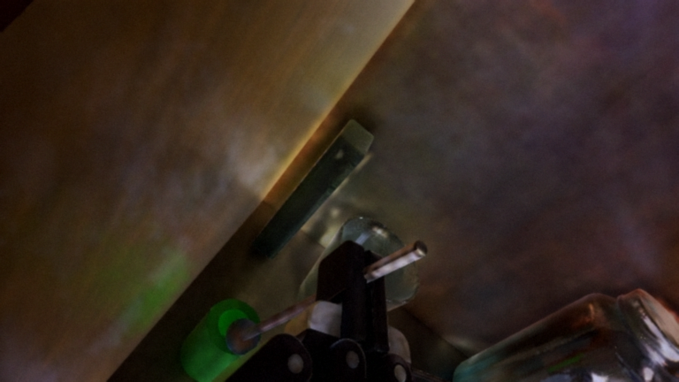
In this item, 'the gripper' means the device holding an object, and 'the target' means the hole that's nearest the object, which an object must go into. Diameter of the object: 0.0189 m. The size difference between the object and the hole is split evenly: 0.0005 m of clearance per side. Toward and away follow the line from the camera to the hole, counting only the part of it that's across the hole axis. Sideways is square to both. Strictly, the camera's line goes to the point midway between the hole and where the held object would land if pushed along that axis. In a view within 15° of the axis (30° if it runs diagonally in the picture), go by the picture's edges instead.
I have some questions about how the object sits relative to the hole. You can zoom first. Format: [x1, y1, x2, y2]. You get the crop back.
[160, 182, 360, 382]
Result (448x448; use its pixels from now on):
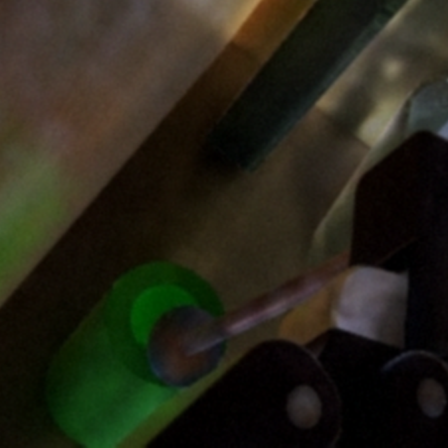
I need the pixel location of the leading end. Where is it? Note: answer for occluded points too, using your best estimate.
(184, 346)
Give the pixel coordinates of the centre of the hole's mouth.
(169, 321)
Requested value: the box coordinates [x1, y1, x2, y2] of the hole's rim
[130, 284, 205, 361]
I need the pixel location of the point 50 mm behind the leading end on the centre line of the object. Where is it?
(283, 297)
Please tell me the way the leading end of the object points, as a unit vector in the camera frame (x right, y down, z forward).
[-0.58, 0.46, 0.68]
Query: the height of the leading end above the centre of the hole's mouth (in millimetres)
4.4 mm
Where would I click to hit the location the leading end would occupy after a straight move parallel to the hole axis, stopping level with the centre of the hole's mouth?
(176, 354)
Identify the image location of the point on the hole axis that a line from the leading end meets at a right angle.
(176, 314)
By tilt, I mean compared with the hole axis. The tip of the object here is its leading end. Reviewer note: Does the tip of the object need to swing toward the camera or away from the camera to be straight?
The tip needs to swing 11° toward the camera.
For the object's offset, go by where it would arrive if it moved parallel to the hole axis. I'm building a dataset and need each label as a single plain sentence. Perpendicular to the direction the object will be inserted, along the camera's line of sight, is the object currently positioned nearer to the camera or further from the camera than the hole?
It is positioned nearer to the camera.
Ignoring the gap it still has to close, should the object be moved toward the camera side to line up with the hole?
No
